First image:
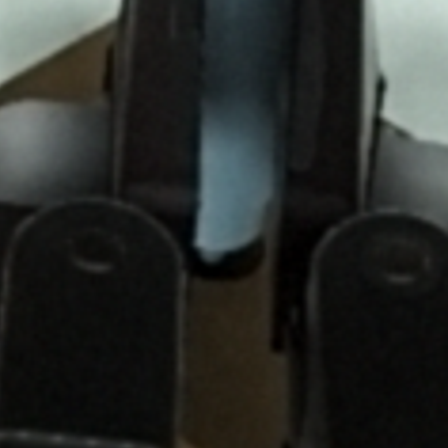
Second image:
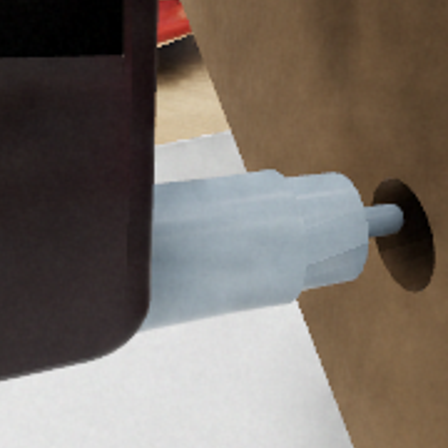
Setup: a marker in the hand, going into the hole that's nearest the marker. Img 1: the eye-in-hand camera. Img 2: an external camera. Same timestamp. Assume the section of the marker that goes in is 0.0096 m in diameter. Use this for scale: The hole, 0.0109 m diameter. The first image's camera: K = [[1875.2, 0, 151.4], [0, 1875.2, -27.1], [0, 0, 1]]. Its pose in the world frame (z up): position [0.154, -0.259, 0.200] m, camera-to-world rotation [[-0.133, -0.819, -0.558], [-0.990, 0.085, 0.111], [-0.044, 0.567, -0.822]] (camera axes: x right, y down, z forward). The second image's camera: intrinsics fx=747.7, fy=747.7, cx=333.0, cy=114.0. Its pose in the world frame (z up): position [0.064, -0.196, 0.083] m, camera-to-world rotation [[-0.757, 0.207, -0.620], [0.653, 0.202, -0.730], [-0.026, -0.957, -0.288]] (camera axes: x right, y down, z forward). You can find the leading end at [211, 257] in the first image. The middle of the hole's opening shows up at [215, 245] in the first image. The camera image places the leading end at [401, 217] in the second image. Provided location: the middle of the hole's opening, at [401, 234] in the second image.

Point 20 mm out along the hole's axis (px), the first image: [237, 99]
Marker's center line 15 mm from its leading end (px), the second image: [252, 240]
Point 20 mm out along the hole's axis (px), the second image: [198, 289]
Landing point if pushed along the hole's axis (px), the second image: [403, 216]
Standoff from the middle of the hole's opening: 0.3 mm
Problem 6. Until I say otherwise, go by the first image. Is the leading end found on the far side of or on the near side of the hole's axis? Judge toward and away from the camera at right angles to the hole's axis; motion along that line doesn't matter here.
Near side
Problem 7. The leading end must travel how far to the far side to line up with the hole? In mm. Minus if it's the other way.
2.1
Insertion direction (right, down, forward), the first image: [-0.09, 0.82, 0.57]
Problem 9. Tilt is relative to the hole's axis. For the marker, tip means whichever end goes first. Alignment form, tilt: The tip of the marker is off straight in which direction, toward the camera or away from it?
The tip is off straight by 6° away from the camera.
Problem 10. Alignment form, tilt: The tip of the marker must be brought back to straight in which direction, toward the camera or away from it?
The tip must be brought back 6° toward the camera.
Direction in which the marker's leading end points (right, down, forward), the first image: [-0.07, 0.76, 0.65]
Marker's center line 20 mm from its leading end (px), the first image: [229, 123]
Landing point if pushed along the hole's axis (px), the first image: [210, 258]
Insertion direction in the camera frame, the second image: [0.88, -0.16, 0.44]
